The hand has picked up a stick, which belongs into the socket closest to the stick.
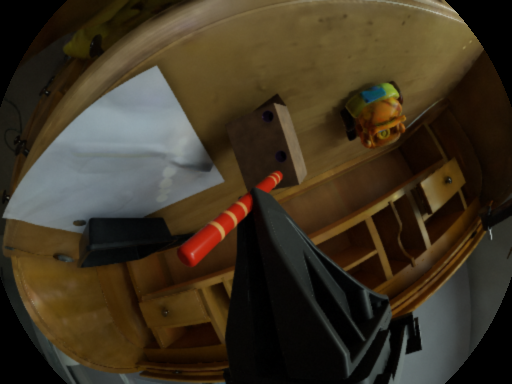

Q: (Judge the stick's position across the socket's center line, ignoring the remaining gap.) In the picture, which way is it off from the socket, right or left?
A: right
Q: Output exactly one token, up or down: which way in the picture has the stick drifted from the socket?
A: down
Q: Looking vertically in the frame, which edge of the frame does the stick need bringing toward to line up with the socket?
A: The top edge
